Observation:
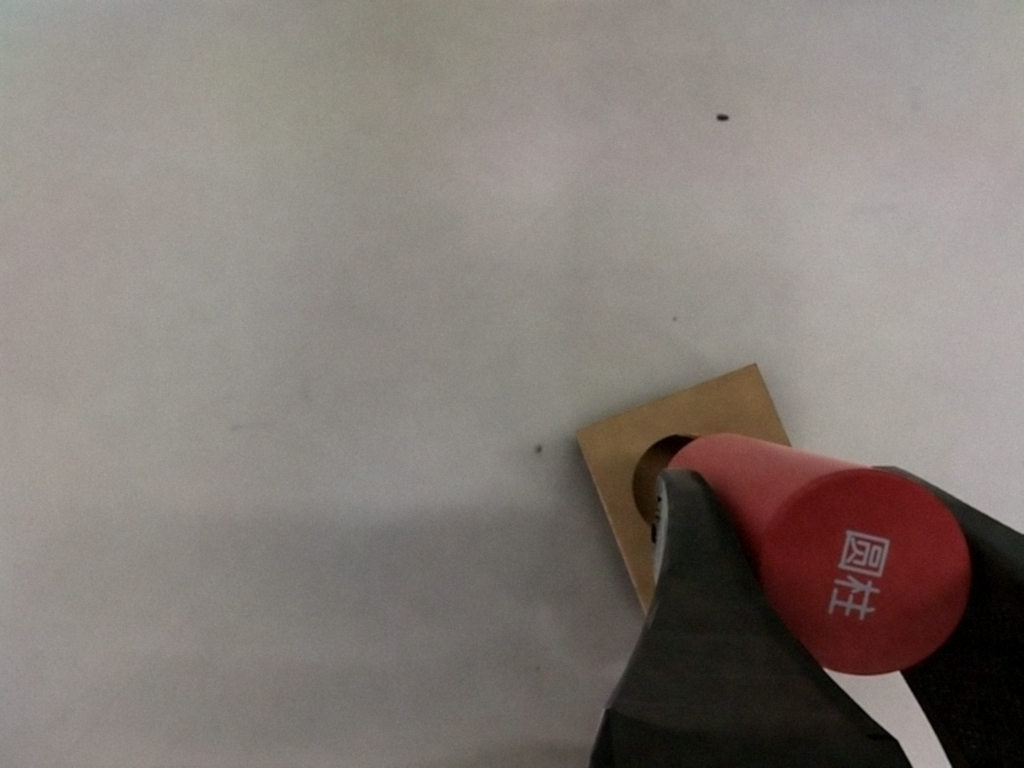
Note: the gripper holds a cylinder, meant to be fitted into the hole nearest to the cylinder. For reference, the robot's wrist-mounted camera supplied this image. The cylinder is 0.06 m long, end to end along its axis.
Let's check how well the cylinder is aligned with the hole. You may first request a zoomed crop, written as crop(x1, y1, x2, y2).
crop(550, 280, 940, 670)
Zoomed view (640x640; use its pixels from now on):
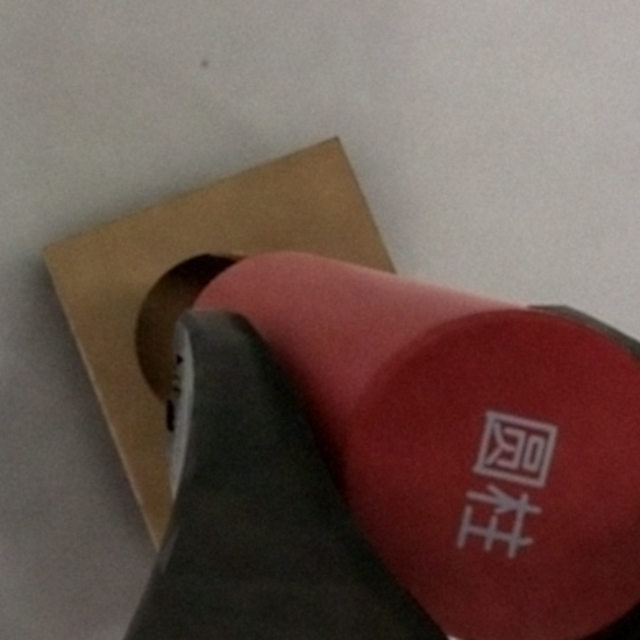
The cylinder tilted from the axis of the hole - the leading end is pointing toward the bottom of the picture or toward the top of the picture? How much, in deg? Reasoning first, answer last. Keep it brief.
Leading end at (285, 353)
50 mm back along its center line: (445, 454)
If it were straight, that would be at (408, 390)
The difference has a component of 63.5 px toward the bottom of the picture
At about 11.04 px/mm, that's 63.5 / 11.04 = 5.8 mm
Its back end leans asin(5.8 / 50) = 7° that way, so its leading end points toward the top of the picture
=> 7 deg up
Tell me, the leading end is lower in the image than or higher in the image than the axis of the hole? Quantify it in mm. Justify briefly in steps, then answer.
Leading end at (285, 353), hole at (228, 340)
Gap along the axis ≈ 27.9 mm
Pushed straight in, it lands at (246, 341)
Its miss has a component of 1.1 px toward the bottom of the picture
Scale that way ≈ 6.15 px/mm
Offset = 1.1 / 6.15 = 0.2 mm
=> 0.2 mm lower
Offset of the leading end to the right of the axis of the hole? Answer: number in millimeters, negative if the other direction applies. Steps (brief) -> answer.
Leading end at (285, 353), hole at (228, 340)
Gap along the axis ≈ 27.9 mm
Pushed straight in, it lands at (246, 341)
Its miss has a component of 18.2 px to the right
Scale that way ≈ 6.21 px/mm
Offset = 18.2 / 6.21 = 2.9 mm
=> 2.9
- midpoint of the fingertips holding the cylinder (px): (363, 376)
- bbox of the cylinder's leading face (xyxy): [180, 251, 390, 455]
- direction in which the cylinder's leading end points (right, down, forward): [0.03, -0.02, 1.00]
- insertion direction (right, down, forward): [0.09, 0.10, 0.99]
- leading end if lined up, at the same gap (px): (263, 352)
